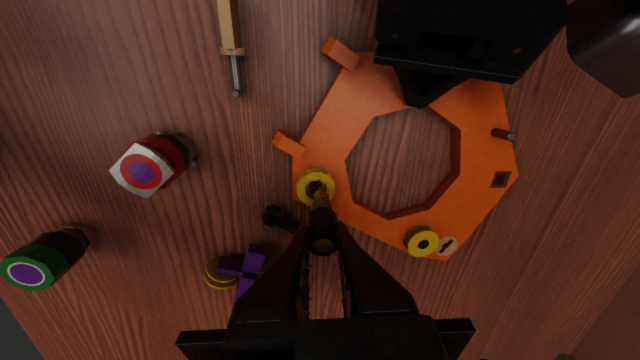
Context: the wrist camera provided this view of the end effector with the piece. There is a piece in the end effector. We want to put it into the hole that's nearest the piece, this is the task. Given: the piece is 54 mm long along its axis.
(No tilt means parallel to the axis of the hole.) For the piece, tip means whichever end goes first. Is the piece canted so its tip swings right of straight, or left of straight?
Right
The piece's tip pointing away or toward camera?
toward
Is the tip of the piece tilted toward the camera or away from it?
toward
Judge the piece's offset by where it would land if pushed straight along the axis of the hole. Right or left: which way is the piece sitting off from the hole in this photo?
right
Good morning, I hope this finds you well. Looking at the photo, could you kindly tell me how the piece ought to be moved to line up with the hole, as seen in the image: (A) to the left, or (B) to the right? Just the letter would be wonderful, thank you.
A
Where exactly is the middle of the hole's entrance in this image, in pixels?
[316, 190]
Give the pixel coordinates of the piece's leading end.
[321, 193]
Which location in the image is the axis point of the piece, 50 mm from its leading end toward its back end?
[322, 241]
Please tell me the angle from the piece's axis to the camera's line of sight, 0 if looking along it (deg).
39 degrees
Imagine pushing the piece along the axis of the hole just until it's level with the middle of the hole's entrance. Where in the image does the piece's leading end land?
[319, 187]
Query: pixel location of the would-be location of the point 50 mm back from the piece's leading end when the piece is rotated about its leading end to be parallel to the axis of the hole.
[329, 230]
